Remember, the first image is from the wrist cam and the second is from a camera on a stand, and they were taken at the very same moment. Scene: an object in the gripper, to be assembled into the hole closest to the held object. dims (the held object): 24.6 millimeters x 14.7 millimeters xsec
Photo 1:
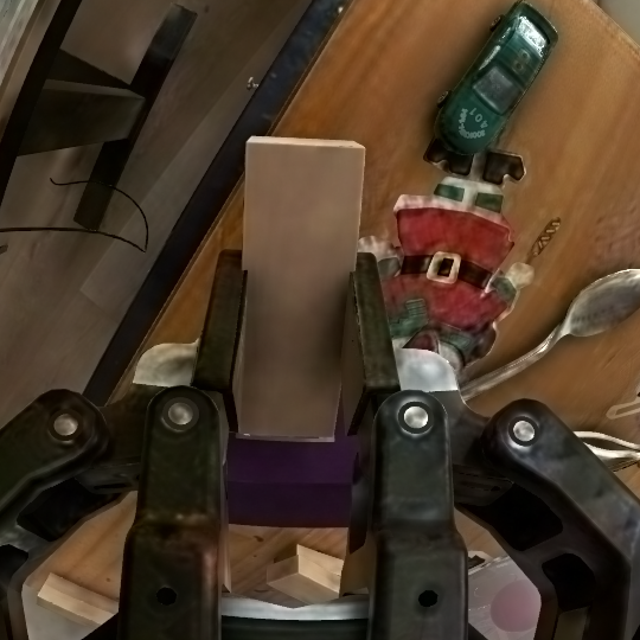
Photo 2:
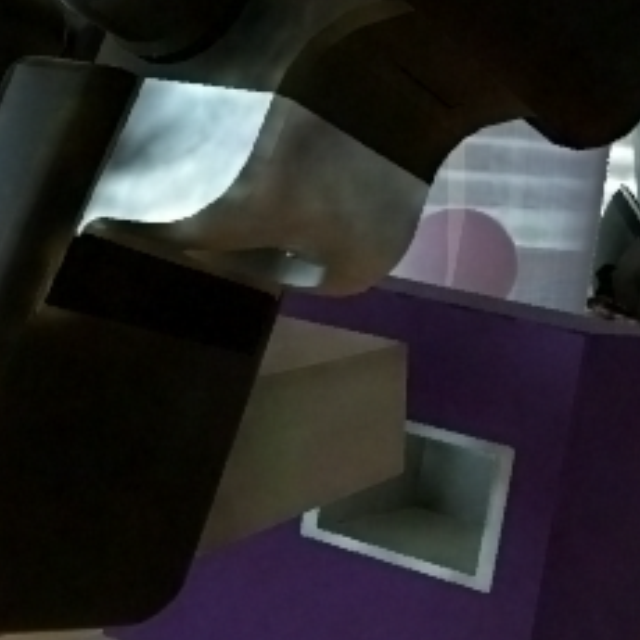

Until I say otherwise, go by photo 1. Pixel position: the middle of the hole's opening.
(285, 418)

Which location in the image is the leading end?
(286, 419)

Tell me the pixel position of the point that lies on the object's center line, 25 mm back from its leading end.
(291, 344)

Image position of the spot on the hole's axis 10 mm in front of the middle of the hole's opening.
(287, 399)

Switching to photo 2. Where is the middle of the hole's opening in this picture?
(403, 492)

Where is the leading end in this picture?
(317, 387)

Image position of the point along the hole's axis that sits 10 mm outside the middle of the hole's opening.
(345, 503)

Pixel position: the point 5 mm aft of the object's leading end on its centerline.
(279, 396)

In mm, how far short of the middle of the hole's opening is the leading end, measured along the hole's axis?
18.0 mm

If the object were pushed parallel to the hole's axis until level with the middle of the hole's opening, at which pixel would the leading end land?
(425, 383)

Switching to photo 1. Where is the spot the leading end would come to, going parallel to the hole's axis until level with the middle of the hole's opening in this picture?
(283, 454)

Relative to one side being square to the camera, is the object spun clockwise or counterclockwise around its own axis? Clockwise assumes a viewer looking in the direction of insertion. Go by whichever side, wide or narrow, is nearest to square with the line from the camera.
counterclockwise

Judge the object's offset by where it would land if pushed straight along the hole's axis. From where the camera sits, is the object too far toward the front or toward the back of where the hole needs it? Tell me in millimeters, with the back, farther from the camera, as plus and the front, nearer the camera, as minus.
-14.6 mm

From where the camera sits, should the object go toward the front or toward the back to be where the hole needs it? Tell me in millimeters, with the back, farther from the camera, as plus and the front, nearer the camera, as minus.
+14.6 mm

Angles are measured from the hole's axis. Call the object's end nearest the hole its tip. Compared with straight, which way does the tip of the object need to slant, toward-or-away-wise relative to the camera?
Away from the camera
